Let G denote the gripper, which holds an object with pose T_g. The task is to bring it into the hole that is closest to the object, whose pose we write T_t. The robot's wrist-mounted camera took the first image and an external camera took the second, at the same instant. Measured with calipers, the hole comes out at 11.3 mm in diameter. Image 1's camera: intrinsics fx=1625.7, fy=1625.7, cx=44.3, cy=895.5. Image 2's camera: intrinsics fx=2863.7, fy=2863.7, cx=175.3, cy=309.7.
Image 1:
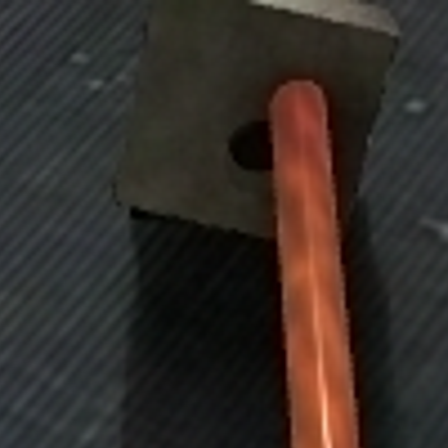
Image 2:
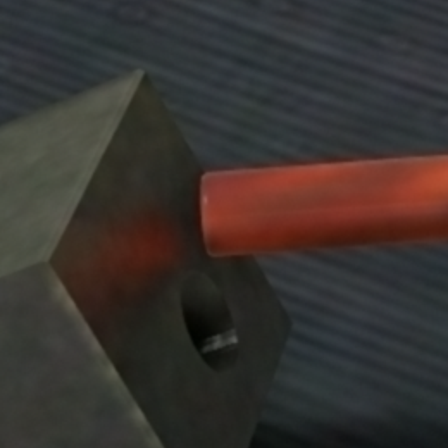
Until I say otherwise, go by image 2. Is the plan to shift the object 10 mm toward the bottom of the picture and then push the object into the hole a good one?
Not yet. Tilt the object's rear end 16 degrees toward the top of the picture and 18 degrees nearer to the camera, pivoting on its leading end. Then make that move, and slide it straight in.
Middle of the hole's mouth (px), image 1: (257, 158)
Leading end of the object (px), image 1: (297, 104)
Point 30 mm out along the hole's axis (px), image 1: (253, 192)
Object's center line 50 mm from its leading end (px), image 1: (313, 302)
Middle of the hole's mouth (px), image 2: (209, 321)
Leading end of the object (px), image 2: (205, 214)
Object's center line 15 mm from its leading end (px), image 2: (352, 204)
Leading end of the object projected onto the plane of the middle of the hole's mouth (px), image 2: (173, 226)
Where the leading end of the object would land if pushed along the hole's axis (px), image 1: (297, 101)
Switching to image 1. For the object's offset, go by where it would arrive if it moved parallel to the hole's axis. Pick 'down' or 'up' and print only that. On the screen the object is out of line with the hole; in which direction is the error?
up
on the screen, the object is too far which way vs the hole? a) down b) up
b
